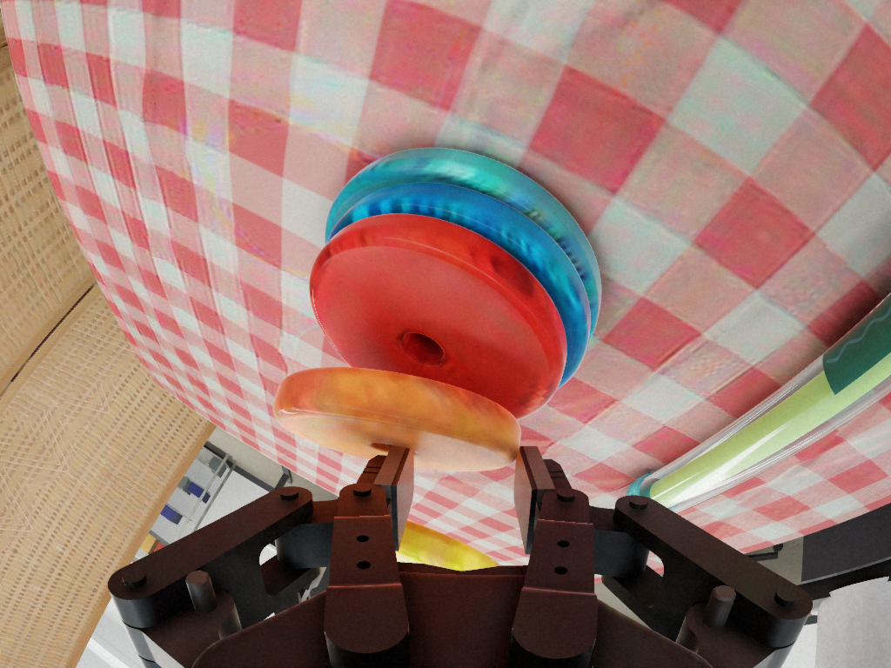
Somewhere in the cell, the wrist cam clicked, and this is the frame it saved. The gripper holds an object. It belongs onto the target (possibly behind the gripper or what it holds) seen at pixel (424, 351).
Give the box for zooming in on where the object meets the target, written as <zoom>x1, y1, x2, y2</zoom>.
<zoom>220, 160, 650, 590</zoom>
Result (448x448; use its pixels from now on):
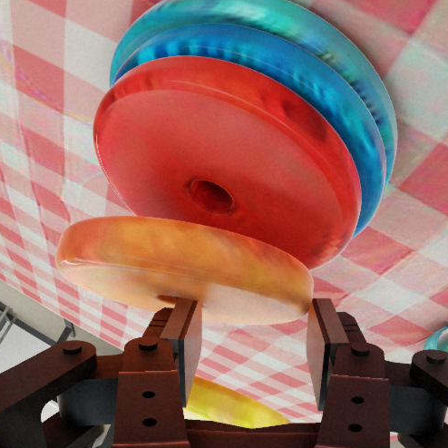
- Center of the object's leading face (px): (187,260)
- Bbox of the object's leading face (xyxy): [67, 212, 310, 290]
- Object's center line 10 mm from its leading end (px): (182,288)
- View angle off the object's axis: 75°
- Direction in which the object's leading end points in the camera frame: [0.14, -0.89, 0.42]
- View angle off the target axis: 57°
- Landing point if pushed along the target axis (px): (207,220)
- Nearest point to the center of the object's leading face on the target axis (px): (190,241)
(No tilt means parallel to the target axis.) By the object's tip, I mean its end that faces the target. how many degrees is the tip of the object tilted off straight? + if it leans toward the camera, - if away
+10°
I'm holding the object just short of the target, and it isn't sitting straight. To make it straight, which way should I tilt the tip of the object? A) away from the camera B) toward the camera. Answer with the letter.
A
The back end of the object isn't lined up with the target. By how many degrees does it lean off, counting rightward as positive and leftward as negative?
+16°
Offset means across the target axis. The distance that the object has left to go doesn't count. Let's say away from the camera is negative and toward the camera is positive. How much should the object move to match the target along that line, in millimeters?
+14 mm
